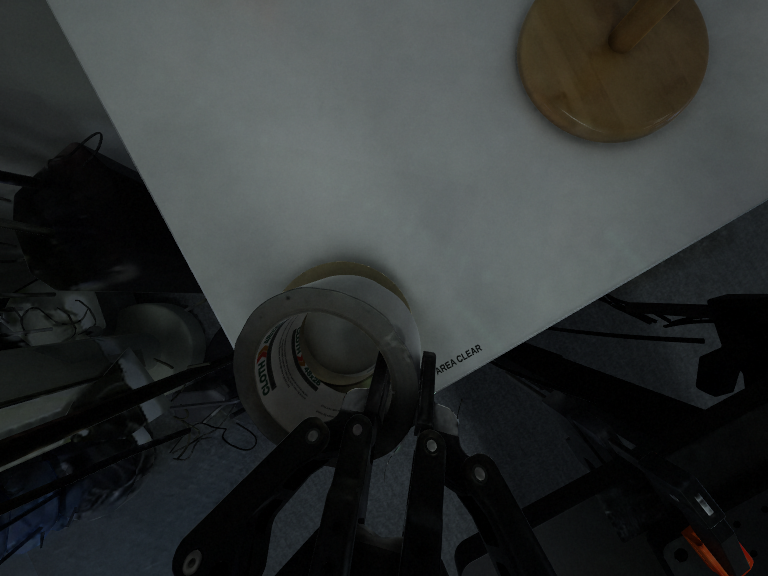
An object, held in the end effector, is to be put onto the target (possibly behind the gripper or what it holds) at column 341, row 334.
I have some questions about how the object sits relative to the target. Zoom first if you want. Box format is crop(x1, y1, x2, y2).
crop(180, 150, 490, 460)
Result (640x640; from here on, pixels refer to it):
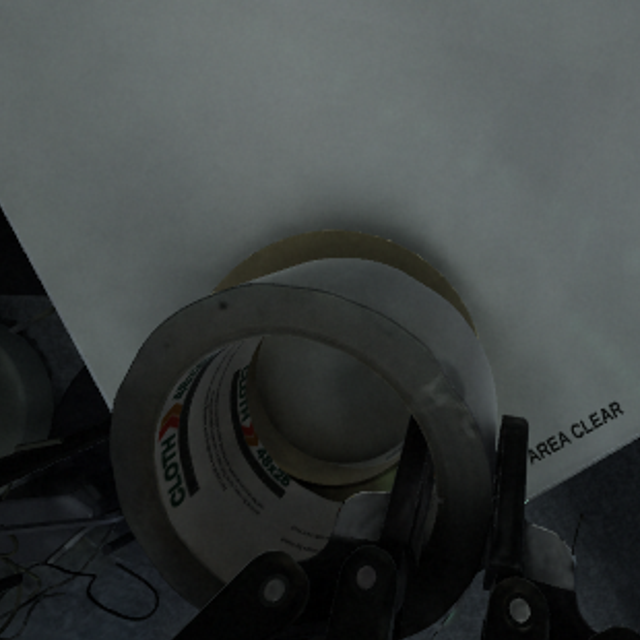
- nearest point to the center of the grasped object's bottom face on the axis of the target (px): (324, 388)
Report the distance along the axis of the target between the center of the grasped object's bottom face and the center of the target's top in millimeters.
Unclear from nearly end-on: about 11 to 32 mm. A side view would help.
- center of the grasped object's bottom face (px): (348, 403)
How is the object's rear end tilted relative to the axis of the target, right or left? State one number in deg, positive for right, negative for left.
-9
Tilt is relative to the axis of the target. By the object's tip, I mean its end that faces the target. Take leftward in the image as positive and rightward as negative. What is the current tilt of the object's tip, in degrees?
-9°
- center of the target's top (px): (333, 381)
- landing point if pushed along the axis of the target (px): (355, 394)
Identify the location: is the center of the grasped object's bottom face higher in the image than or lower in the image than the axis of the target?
lower
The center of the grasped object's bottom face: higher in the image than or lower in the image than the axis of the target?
lower
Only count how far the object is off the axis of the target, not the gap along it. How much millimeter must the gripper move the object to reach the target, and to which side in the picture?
8.4 mm to the left
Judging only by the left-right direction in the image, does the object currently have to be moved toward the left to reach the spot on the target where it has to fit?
Yes
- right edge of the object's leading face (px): (497, 413)
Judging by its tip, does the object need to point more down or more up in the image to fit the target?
down
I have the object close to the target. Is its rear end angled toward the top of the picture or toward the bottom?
Bottom
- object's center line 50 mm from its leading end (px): (287, 483)
